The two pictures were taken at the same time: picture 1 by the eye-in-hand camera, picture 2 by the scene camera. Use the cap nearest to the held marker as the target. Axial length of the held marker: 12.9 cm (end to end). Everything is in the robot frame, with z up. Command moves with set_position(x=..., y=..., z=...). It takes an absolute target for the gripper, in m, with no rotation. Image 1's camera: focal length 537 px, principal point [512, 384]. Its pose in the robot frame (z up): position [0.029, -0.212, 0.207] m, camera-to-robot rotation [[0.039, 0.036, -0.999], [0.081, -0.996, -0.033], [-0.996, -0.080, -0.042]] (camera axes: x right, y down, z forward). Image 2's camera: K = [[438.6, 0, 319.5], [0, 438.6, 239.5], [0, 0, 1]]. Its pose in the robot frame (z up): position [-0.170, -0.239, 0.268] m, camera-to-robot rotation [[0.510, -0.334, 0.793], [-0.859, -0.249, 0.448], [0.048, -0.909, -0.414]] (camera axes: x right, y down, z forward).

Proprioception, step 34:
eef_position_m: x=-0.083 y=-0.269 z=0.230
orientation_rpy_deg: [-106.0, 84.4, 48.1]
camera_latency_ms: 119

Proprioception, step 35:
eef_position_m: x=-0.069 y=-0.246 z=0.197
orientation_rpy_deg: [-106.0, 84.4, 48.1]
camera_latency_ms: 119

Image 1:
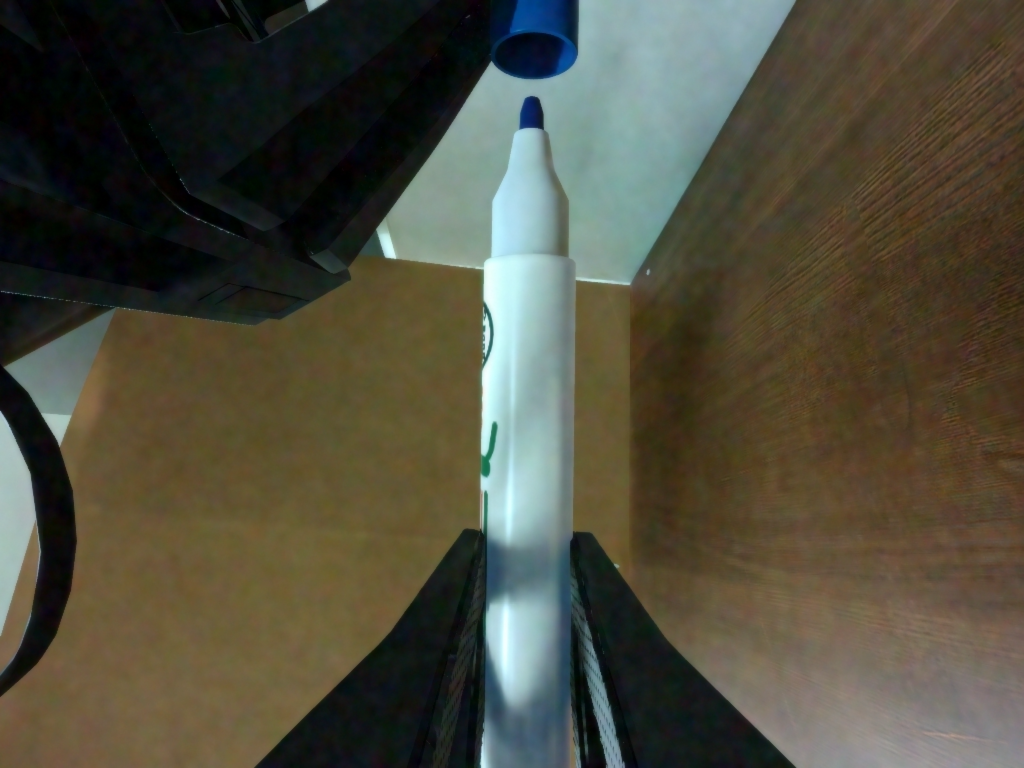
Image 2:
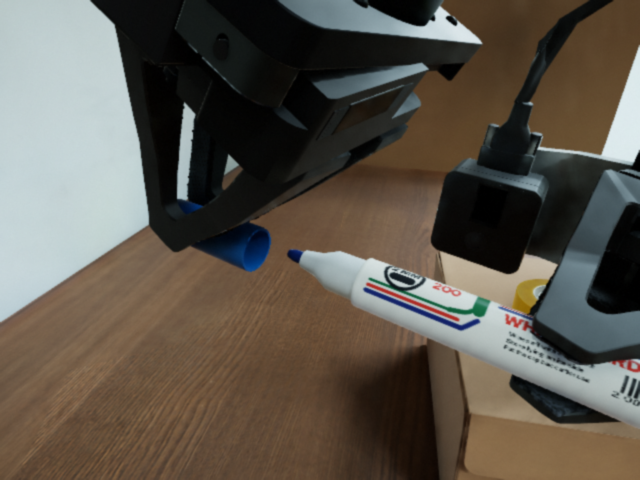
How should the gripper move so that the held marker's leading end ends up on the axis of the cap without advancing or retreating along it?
set_position(x=-0.074, y=-0.246, z=0.197)
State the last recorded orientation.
[-106.0, 84.4, 48.1]
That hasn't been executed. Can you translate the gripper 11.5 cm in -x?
set_position(x=-0.184, y=-0.246, z=0.197)
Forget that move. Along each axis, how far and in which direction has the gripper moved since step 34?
x=0.014 y=0.023 z=-0.033
